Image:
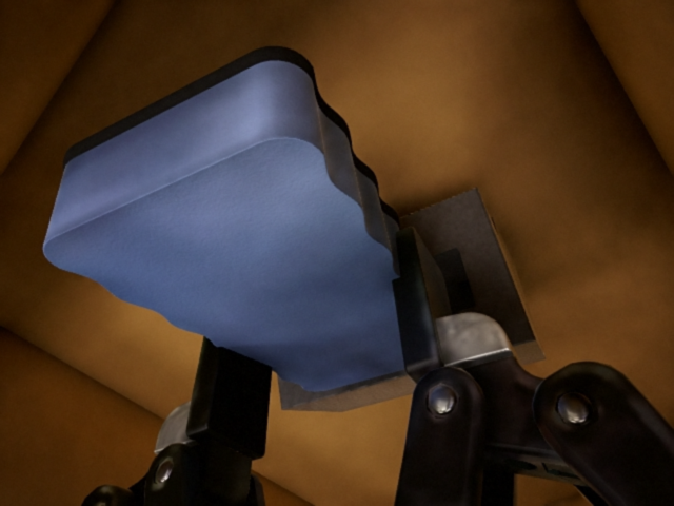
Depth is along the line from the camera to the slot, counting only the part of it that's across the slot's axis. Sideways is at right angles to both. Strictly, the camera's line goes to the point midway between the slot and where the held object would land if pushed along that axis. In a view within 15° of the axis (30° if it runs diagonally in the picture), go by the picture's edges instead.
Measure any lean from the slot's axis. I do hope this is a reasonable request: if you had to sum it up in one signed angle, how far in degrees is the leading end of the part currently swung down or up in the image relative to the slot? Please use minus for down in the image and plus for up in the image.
-9°
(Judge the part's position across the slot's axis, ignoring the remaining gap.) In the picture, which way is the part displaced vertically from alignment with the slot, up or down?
Down
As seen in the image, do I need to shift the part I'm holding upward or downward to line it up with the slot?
upward
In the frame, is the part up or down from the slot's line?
It's down from the line in the frame.
